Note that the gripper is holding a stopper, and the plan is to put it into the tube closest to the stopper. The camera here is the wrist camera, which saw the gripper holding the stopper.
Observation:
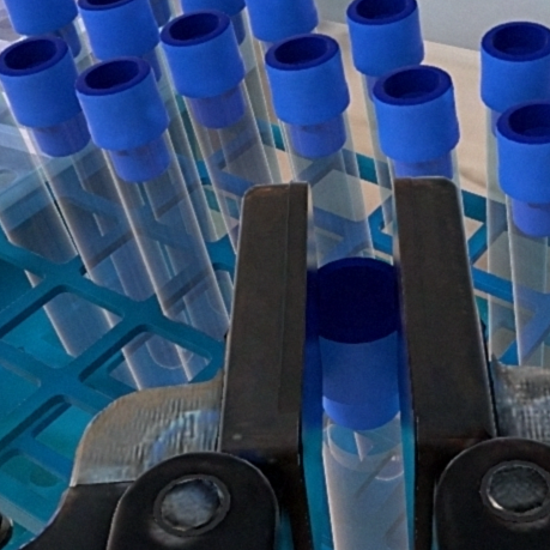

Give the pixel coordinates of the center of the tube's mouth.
(368, 424)

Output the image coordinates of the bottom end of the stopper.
(363, 401)

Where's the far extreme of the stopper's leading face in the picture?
(360, 369)

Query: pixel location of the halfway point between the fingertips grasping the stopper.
(353, 248)

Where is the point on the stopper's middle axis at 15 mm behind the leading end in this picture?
(357, 320)

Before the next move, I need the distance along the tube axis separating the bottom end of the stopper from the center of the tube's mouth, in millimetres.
1.2 mm

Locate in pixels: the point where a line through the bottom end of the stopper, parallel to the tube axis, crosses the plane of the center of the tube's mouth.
(364, 408)

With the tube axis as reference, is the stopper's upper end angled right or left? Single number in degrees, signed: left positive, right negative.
0

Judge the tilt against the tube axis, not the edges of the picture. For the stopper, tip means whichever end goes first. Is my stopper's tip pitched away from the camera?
Yes.

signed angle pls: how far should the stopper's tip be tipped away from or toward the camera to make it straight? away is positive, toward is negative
-6°

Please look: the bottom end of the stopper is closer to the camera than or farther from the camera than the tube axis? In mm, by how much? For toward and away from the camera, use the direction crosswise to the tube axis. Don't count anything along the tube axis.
farther, 2.7 mm

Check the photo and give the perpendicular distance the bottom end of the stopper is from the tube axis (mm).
2.7 mm
